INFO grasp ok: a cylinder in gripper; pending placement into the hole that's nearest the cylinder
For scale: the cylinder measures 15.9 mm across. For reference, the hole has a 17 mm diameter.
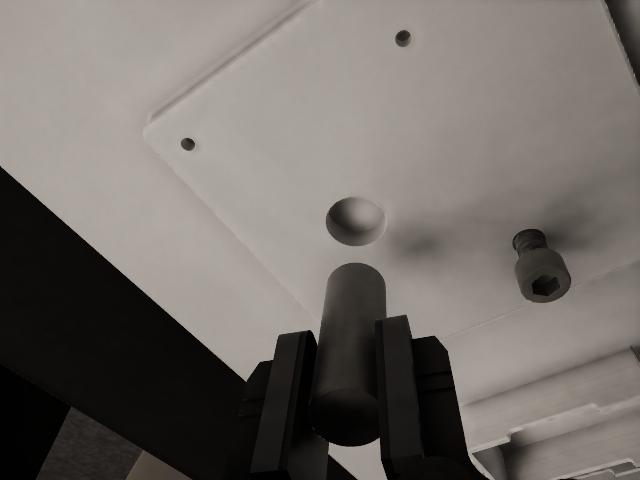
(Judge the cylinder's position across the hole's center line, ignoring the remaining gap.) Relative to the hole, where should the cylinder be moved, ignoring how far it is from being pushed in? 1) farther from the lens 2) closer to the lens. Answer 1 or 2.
2
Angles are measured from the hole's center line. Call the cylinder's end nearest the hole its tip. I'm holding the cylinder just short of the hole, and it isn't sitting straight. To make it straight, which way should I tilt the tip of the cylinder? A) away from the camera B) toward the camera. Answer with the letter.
B
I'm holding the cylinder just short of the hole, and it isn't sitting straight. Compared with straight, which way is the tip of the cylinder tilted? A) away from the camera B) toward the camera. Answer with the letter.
A
